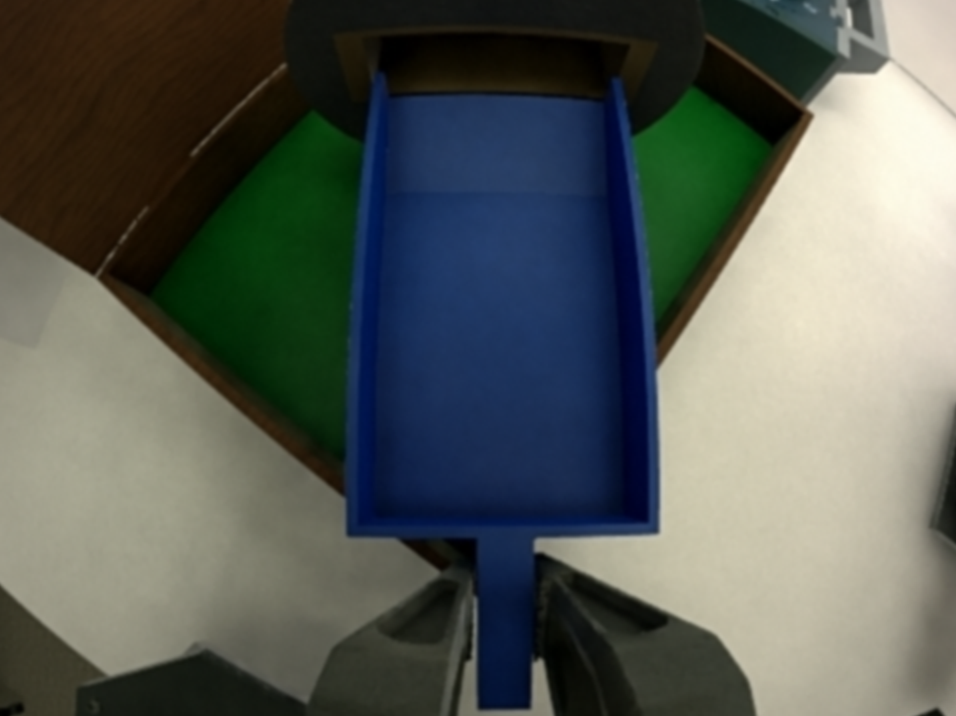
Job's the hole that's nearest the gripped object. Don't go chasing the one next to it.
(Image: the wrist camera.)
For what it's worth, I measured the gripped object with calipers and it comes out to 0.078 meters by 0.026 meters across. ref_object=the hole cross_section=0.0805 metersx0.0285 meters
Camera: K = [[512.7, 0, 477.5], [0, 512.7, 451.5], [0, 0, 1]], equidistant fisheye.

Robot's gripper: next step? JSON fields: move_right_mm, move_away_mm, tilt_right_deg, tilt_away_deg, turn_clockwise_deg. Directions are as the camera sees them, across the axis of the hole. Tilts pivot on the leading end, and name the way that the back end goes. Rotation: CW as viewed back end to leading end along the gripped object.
{"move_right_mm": 0.1, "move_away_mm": -12.3, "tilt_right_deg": 1, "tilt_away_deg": 1, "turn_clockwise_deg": 1}

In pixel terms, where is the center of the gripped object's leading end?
(497, 94)

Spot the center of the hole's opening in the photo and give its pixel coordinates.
(495, 63)

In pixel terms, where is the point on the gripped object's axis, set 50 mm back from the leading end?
(499, 217)

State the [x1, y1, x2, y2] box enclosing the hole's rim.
[361, 37, 630, 99]

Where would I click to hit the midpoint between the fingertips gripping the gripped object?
(501, 578)

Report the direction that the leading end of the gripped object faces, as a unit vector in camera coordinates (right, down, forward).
[0.00, -1.00, 0.05]

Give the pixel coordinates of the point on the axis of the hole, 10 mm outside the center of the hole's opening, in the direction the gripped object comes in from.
(496, 84)

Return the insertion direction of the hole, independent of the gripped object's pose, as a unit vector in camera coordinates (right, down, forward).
[-0.01, -1.00, 0.04]

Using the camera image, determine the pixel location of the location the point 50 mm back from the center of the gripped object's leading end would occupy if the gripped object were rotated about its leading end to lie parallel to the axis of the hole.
(502, 218)

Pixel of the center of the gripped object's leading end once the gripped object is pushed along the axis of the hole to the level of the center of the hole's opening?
(496, 87)
